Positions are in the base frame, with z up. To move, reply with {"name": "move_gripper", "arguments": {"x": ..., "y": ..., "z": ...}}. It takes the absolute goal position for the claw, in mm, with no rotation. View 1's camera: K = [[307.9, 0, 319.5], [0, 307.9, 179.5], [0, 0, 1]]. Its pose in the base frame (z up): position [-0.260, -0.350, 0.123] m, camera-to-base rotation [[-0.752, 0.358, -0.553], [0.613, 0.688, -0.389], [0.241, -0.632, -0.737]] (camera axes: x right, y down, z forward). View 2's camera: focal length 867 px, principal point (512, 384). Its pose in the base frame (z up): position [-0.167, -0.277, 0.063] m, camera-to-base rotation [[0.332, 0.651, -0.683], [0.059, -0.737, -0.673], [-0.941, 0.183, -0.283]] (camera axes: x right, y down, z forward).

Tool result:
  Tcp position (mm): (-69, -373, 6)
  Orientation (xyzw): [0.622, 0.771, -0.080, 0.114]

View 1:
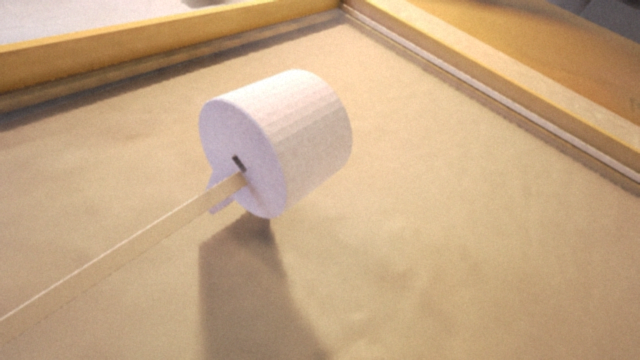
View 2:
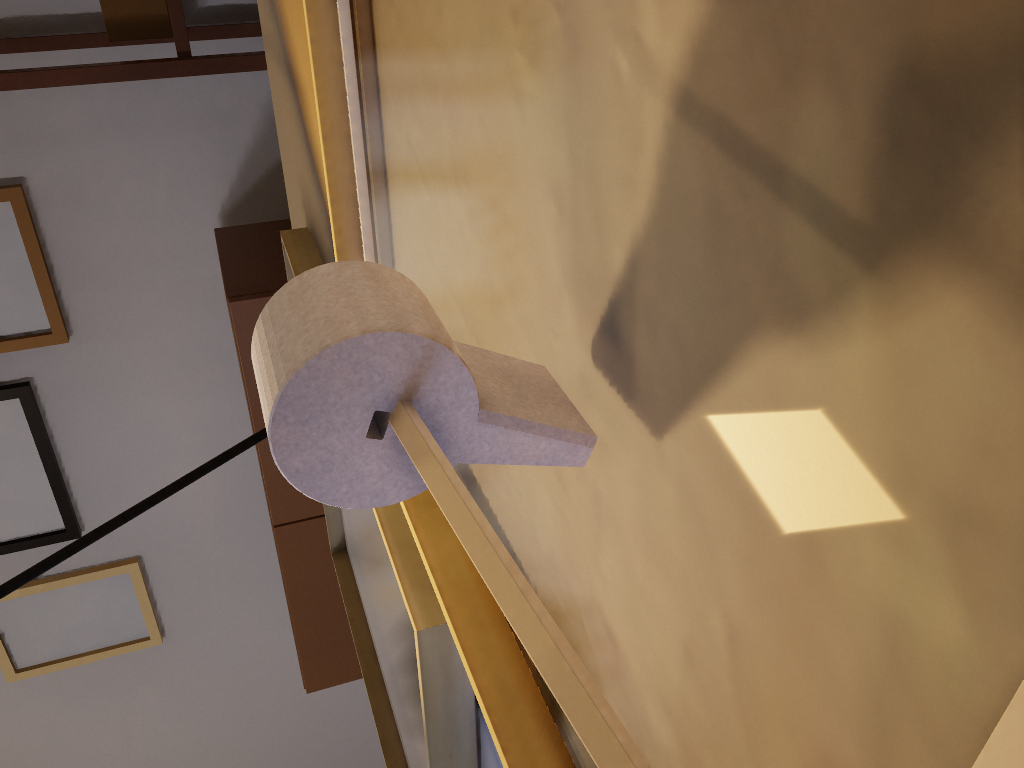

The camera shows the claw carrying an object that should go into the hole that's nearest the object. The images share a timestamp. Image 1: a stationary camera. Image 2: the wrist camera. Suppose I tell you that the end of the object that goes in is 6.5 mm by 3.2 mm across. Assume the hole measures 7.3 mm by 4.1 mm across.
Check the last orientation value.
[0.622, 0.771, -0.080, 0.114]
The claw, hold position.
{"name": "move_gripper", "arguments": {"x": -69, "y": -373, "z": 6}}
